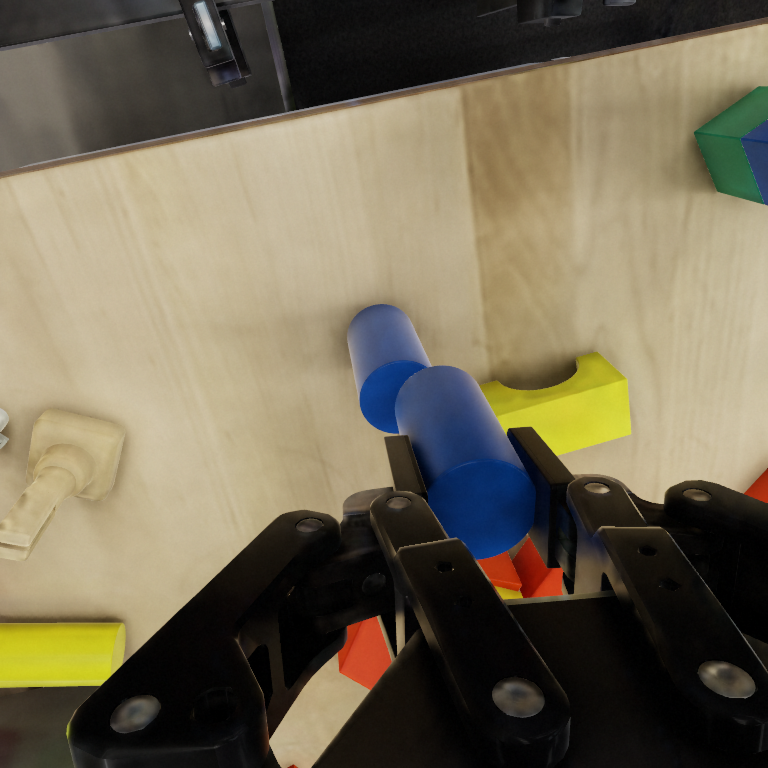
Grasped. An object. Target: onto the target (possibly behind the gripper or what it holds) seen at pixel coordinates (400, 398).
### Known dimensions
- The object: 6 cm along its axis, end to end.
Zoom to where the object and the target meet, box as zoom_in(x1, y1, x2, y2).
zoom_in(190, 280, 540, 630)
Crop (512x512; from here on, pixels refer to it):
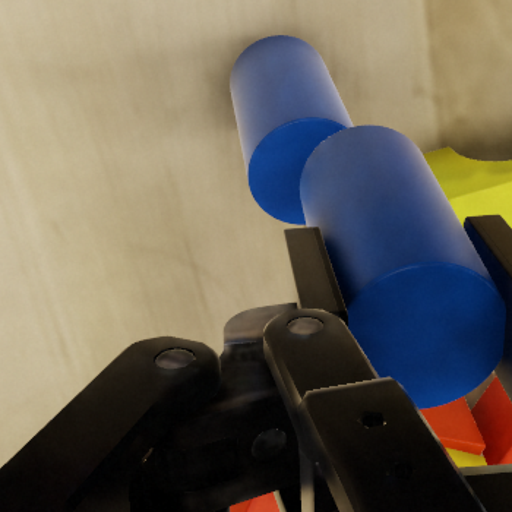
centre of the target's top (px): (308, 174)
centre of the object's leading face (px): (364, 184)
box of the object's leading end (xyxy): [299, 124, 428, 240]
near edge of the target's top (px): (288, 122)
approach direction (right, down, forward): [-0.13, -0.45, 0.89]
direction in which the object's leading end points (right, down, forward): [-0.08, -0.40, 0.91]
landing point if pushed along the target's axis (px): (351, 155)
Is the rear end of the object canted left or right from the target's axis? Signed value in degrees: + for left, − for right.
1
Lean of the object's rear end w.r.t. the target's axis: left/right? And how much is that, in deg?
left, 1°
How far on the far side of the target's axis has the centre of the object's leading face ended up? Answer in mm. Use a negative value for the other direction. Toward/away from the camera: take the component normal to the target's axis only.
-0.8
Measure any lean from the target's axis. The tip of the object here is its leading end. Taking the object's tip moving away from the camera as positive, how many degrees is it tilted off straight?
4°
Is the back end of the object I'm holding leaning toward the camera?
Yes.
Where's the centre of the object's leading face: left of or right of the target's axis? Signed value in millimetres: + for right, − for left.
11.3
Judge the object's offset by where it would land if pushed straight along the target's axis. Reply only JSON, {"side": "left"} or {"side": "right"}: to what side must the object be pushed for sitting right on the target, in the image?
{"side": "left"}
